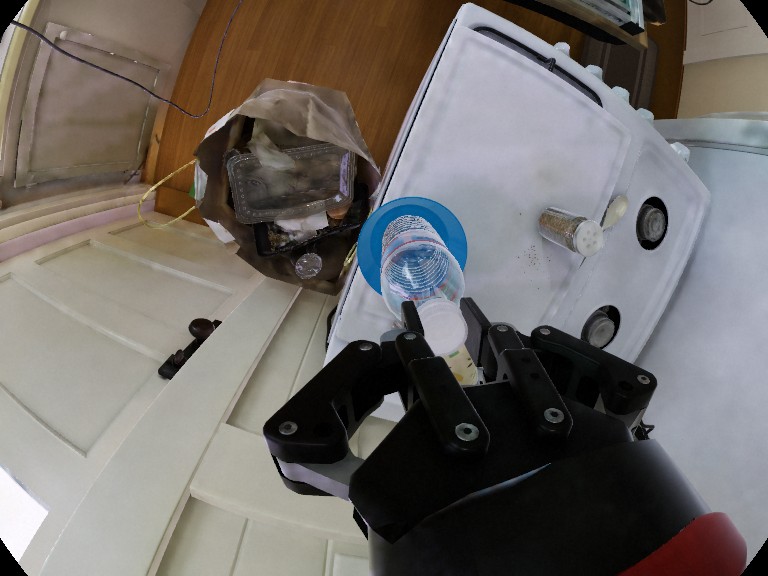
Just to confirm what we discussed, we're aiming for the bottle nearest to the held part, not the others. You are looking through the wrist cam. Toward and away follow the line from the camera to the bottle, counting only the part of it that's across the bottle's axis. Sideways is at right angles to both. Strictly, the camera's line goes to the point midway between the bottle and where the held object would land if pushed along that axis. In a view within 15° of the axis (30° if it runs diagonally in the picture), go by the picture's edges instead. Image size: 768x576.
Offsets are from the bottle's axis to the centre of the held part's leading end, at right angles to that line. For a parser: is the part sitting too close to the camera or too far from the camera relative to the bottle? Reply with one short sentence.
It is too close to the camera.

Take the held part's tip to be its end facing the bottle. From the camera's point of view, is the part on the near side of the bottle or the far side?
The near side.

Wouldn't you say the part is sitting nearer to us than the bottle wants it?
Yes
